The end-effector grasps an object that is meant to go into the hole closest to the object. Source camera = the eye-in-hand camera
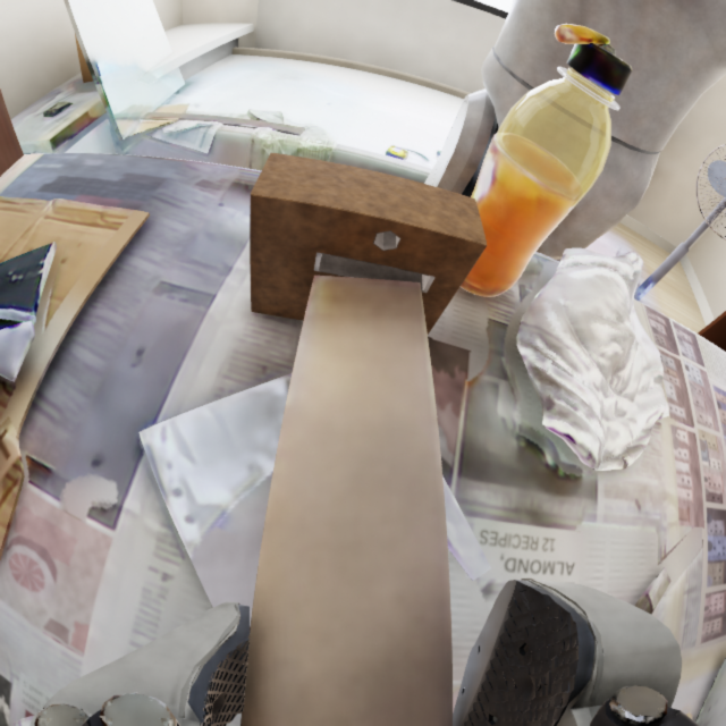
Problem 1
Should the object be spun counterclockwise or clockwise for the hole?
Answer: Clockwise
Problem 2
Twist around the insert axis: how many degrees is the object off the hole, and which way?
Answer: 9°, counterclockwise
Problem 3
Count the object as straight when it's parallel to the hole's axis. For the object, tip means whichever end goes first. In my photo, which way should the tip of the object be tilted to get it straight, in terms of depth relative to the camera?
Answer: Toward the camera
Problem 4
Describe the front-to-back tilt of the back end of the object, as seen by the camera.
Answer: Leaning toward the camera
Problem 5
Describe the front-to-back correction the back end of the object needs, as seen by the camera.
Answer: Leaning away from the camera
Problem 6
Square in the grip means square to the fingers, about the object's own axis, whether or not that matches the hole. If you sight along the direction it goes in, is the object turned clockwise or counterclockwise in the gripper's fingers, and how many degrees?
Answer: Counterclockwise, 2 degrees
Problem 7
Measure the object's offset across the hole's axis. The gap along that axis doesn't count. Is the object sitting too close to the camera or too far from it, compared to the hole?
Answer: Too close
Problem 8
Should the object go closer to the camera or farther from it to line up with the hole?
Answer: Farther
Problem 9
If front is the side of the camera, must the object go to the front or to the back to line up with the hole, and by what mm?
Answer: To the back, 2.6 mm.
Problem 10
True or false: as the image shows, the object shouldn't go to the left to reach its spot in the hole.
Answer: True
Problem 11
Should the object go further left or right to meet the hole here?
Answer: right
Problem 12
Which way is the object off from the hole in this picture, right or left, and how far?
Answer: Left, 2.8 mm
